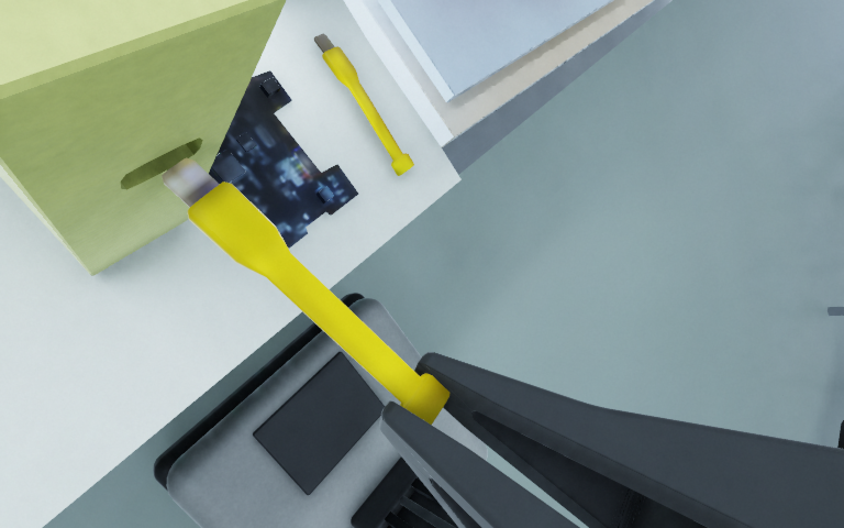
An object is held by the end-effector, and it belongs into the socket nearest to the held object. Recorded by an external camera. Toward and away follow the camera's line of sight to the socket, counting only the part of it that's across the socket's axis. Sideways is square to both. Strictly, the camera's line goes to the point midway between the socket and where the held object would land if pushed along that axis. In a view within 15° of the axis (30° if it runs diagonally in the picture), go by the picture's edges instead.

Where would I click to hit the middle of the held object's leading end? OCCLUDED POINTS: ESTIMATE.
[174, 167]
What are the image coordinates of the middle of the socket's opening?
[163, 163]
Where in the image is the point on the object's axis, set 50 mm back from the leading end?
[377, 358]
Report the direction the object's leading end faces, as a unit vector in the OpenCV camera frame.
[-0.68, -0.70, -0.21]
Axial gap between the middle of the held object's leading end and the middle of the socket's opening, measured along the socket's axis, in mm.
2.1 mm
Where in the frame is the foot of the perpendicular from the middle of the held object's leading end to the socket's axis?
[171, 174]
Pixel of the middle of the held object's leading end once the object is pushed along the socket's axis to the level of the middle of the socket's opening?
[165, 156]
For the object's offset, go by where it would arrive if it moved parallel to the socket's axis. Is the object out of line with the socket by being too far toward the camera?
Yes
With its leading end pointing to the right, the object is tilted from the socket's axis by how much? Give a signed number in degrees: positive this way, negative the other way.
-8
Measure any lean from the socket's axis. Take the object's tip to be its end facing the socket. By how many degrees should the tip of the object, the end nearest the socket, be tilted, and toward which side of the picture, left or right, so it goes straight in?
8° to the right
